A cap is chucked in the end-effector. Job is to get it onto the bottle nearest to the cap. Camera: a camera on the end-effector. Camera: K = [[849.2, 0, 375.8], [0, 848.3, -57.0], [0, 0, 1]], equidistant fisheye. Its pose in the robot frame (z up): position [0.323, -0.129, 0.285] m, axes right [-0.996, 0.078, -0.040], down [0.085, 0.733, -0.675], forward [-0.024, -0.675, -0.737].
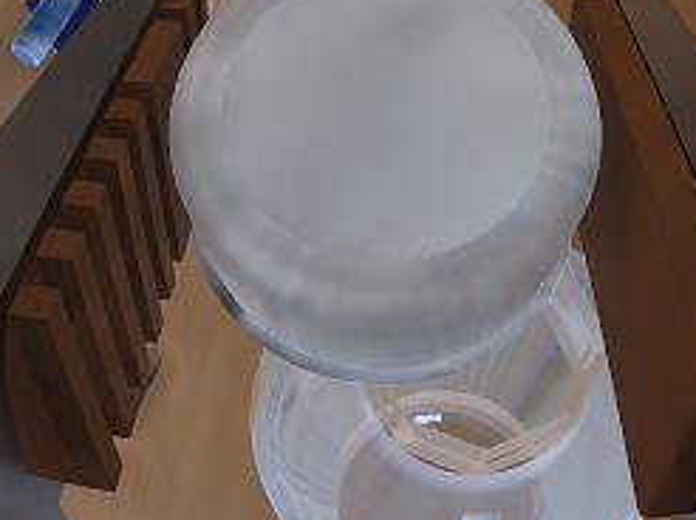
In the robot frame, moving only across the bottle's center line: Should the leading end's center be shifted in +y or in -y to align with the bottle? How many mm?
+y, 7.1 mm
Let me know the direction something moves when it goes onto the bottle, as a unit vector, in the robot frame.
[0.00, 0.00, -1.00]
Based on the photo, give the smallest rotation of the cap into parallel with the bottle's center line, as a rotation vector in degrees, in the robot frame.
[5, 2, 0]
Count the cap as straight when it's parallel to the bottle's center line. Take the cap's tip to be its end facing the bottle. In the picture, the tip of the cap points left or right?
left
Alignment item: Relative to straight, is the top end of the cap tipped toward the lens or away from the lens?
The top end is tipped 4.3° toward the lens.
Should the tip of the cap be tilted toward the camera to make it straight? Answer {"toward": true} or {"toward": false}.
{"toward": true}
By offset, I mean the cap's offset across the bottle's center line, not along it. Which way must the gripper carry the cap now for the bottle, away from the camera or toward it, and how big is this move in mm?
Toward the camera, 5.4 mm.
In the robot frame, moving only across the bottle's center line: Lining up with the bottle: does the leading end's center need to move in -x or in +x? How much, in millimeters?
-x, 8.8 mm
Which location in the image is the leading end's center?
(382, 198)
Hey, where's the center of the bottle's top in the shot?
(484, 343)
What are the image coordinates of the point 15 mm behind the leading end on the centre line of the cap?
(386, 115)
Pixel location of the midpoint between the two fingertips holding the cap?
(388, 59)
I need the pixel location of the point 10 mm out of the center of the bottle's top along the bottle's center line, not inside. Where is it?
(493, 314)
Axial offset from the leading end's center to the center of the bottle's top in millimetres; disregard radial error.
21.6 mm
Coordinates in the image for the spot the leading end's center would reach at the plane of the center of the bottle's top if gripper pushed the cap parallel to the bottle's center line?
(389, 286)
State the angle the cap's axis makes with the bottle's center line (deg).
5.4 degrees
